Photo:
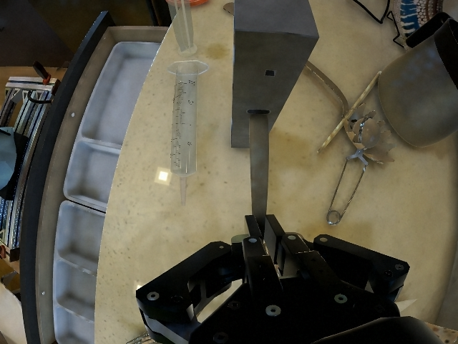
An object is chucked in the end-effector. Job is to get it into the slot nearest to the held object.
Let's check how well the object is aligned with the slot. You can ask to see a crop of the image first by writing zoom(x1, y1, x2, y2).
zoom(210, 90, 310, 190)
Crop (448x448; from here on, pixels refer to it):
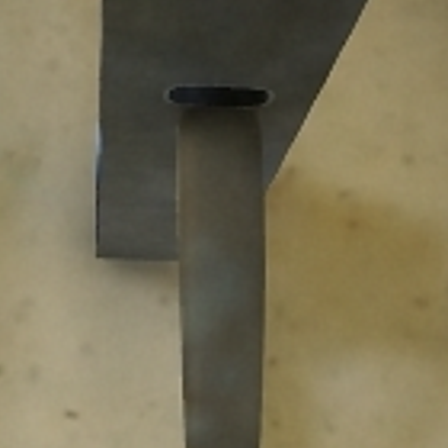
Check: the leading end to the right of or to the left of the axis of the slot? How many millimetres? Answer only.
Left, 0.1 mm
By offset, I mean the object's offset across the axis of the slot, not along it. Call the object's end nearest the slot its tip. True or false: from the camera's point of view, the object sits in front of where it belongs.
False
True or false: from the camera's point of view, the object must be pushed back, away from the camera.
False
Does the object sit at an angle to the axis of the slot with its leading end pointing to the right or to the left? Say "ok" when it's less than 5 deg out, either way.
ok
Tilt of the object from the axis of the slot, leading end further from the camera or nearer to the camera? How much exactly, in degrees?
Nearer, 9 deg
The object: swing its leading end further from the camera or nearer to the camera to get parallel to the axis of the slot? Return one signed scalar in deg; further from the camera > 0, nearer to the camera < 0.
+9
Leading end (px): (218, 107)
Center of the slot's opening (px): (219, 96)
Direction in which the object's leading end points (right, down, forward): [0.00, -1.00, -0.01]
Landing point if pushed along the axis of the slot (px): (218, 105)
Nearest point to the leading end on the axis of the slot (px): (219, 97)
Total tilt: 9 deg
